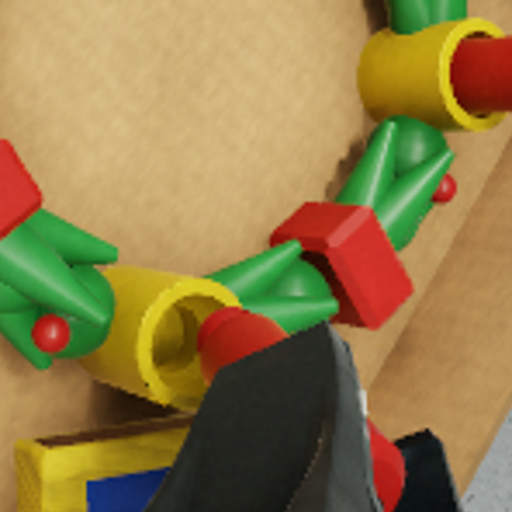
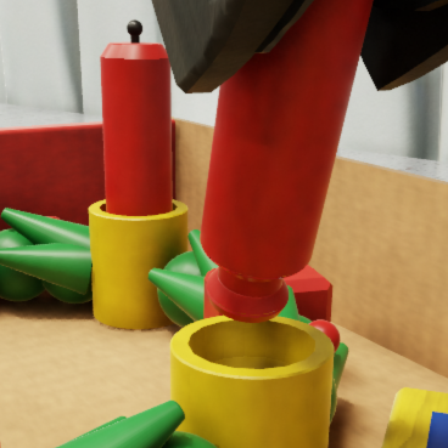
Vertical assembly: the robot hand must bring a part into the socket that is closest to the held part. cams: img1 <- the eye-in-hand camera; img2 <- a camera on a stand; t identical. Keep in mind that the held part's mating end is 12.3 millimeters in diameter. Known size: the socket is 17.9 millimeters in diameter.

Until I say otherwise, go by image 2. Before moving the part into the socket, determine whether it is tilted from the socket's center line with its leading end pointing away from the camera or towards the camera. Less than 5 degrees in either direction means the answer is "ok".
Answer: away

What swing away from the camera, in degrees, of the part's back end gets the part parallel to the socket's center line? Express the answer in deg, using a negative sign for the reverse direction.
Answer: 18

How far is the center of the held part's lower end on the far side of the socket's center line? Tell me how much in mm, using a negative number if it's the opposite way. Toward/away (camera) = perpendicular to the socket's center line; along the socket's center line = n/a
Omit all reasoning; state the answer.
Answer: 3.8

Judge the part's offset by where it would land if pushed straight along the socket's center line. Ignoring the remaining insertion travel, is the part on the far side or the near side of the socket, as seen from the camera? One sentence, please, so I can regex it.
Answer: It is on the far side.
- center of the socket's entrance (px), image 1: (195, 345)
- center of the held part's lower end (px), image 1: (226, 335)
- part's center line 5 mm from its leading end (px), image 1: (235, 346)
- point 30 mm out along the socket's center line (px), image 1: (294, 370)
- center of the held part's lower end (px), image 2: (245, 299)
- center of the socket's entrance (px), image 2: (252, 342)
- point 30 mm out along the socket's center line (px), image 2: (257, 135)
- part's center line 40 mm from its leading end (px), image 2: (294, 37)
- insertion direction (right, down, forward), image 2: [-0.02, 0.94, 0.35]
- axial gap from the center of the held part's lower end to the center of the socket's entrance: 5.3 mm
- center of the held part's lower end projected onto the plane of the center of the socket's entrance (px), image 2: (245, 332)
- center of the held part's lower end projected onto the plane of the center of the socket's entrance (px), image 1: (210, 332)
